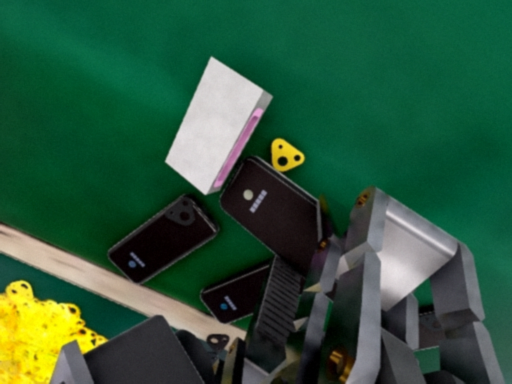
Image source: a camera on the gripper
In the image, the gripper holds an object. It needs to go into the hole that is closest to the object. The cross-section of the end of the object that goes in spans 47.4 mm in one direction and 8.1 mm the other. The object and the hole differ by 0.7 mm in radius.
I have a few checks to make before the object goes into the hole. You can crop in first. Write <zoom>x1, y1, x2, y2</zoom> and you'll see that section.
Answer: <zoom>140, 30, 360, 250</zoom>
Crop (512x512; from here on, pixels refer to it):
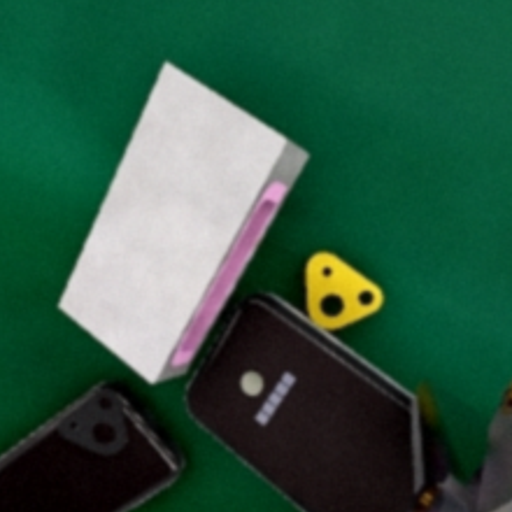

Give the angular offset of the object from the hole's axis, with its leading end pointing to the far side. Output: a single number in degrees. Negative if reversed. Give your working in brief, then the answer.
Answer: If it were straight, the object would be seen about 71° from end-on
It's seen about 69° from end-on
Its back end leans 71 - 69 = 2° to the near side, so its leading end points to the far side
Answer: 2

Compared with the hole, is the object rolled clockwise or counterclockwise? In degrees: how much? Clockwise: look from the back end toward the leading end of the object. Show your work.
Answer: Across its leading end, its midline runs from (184, 394) to (246, 292)
Matched to the hole, that would run from (186, 394) to (244, 292)
So it's rolled about 3° clockwise
Answer: Clockwise, 3°

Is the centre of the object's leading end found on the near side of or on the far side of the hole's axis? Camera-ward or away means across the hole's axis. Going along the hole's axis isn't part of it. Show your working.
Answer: Leading end at (214, 345), hole at (225, 280)
Gap along the axis ≈ 1.2 mm
Pushed straight in, it lands at (211, 343)
Its miss has a component of 26.7 px to the far side
Scale that way ≈ 1.24 px/mm
Offset = 26.7 / 1.24 = 21.5 mm
Answer: Far side

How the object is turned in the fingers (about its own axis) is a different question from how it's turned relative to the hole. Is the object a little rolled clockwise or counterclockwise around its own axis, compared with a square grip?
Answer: Clockwise

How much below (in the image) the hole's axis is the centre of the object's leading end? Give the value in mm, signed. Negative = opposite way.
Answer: 17.1

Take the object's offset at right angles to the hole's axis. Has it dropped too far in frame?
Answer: Yes

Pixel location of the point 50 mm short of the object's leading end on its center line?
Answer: (341, 444)

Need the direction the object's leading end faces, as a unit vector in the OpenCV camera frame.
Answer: [-0.77, -0.59, 0.24]

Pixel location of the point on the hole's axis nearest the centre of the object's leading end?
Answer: (228, 282)

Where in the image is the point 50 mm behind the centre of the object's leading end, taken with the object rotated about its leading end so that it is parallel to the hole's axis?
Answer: (341, 444)
